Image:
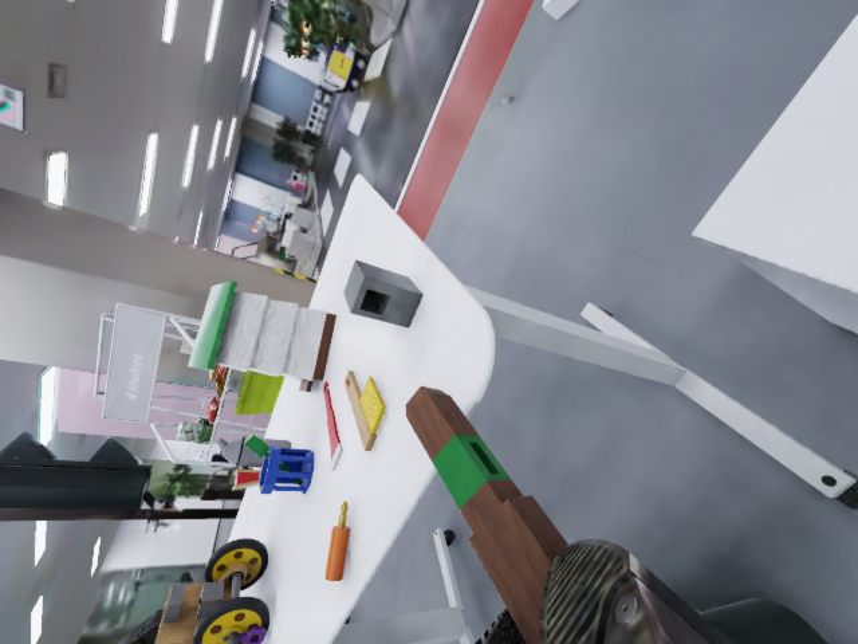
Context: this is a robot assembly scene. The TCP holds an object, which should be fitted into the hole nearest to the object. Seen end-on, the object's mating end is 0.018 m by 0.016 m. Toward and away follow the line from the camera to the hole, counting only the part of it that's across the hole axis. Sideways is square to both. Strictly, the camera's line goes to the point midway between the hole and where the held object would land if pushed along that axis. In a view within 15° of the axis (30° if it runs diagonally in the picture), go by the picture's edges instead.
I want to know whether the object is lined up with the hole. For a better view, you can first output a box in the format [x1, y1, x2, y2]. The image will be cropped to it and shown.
[270, 200, 590, 520]
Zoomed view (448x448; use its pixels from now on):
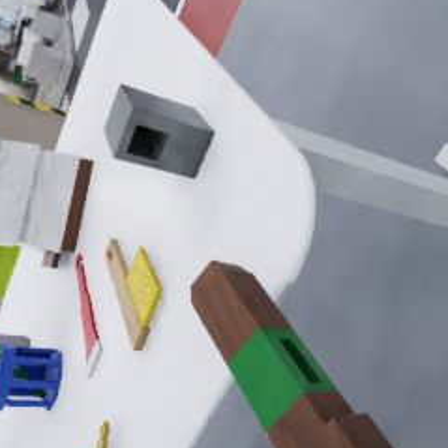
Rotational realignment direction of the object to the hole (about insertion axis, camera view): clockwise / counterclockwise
counterclockwise
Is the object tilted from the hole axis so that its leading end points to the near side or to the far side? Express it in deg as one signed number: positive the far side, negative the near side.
-15
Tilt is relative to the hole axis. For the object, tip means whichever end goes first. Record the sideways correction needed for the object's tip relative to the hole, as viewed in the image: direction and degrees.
Right, 5°
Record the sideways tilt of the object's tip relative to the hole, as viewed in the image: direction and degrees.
Left, 5°
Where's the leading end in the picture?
(214, 275)
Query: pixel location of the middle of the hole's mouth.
(147, 143)
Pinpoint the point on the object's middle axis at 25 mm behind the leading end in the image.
(252, 334)
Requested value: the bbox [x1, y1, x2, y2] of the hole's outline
[126, 124, 169, 161]
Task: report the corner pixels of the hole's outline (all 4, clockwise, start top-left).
(136, 124), (169, 134), (158, 161), (126, 152)
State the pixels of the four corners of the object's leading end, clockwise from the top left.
(211, 258), (240, 264), (218, 291), (187, 287)
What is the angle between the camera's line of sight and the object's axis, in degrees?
58
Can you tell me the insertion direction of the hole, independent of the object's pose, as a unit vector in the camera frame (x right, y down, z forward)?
[-0.32, -0.43, 0.84]
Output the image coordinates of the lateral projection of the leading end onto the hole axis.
(215, 275)
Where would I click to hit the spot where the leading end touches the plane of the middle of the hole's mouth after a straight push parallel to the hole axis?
(147, 143)
